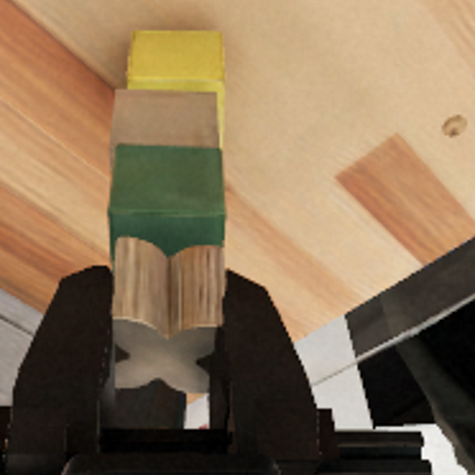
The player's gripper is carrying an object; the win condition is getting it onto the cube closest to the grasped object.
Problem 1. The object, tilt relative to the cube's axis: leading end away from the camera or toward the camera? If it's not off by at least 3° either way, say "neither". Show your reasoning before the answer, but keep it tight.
Leading end at [165, 278]
20 mm back along its center line: [163, 343]
If it were straight, that would be at [163, 342]
The difference has a component of 0.9 px away from the camera
At about 3.0 px/mm, that's 0.9 / 3.0 = 0.3 mm
Its rear end leans asin(0.3 / 20) = 1° that way, so its leading end points toward the camera
Answer: neither
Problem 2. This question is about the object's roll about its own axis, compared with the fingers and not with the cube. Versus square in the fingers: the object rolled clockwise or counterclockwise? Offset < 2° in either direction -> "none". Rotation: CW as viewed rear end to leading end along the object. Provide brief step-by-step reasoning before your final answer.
Across its leading end, its midline runs from [112, 273] to [216, 282]
Square in the fingers, that would run from [112, 275] to [217, 280]
So it's rolled about 4° clockwise
Answer: Clockwise
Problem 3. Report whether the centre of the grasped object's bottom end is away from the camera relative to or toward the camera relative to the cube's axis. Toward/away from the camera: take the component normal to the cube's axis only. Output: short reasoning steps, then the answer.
Leading end at [165, 278], cube at [166, 257]
Gap along the axis ≈ 13.2 mm
Pushed straight on, it lands at [166, 240]
Its miss has a component of 16.8 px toward the camera
Scale that way ≈ 2.99 px/mm
Offset = 16.8 / 2.99 = 5.6 mm
Answer: Toward
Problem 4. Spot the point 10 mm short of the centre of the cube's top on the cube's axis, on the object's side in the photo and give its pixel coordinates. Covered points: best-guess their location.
[165, 285]
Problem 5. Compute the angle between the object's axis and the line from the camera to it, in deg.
45°
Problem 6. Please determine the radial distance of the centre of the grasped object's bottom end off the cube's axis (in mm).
5.6 mm
